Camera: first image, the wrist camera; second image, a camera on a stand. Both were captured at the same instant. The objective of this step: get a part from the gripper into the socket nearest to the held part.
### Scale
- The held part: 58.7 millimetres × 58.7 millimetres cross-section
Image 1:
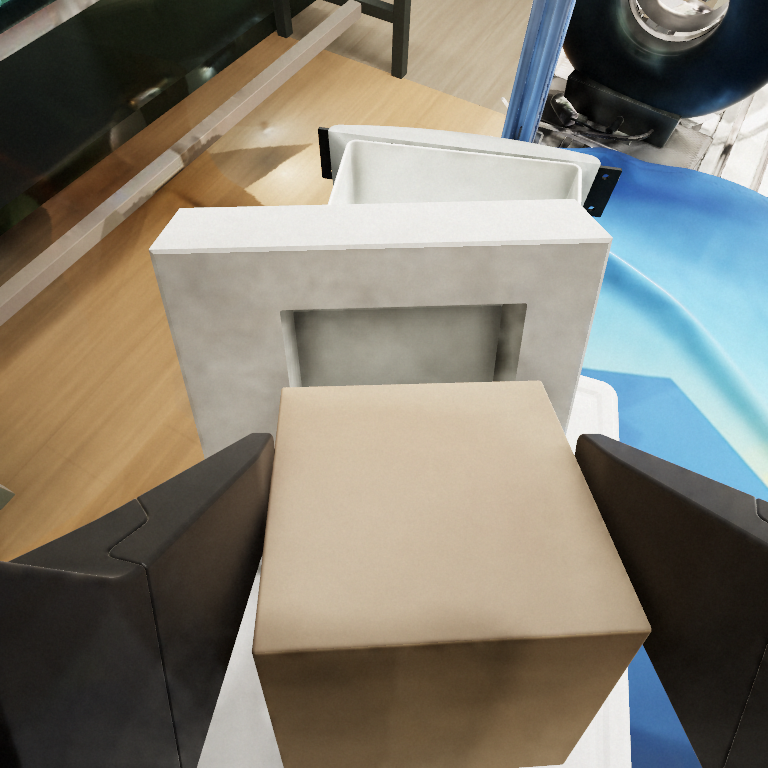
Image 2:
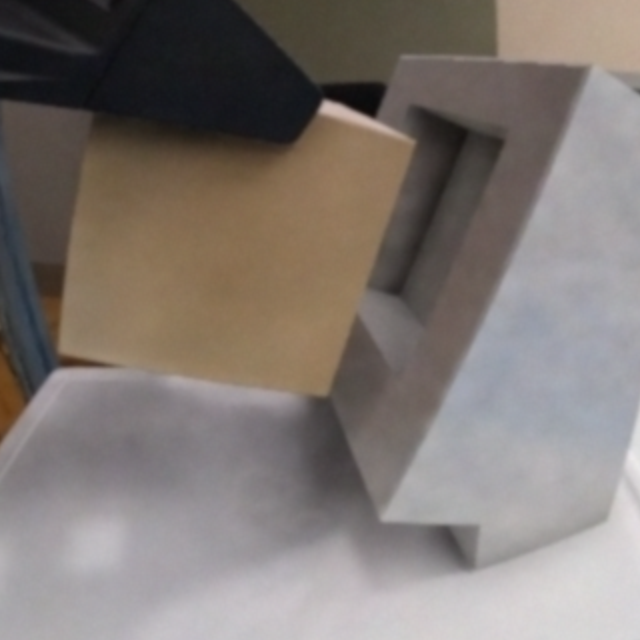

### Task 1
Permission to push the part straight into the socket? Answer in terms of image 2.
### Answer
Not yet. Swing the part's tail end 4° toward the top of the picture, pivoting on its leading end. Shift the part 8.2 mm toward the top of the picture and 1.6 mm nearer to the camera. Then slide it straight in.
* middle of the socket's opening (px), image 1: (403,404)
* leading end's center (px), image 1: (407,470)
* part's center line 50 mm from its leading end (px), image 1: (433,670)
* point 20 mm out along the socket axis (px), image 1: (408,455)
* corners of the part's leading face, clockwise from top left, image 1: (281,386), (541,379), (501,534), (300,543)
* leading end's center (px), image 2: (334,232)
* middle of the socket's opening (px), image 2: (406,221)
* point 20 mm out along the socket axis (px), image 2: (335,197)
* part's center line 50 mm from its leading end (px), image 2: (135,186)
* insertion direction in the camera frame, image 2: [0.89, 0.27, 0.36]
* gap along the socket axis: 16.9 mm
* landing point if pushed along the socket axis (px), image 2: (394,250)
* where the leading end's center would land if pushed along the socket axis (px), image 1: (402,428)
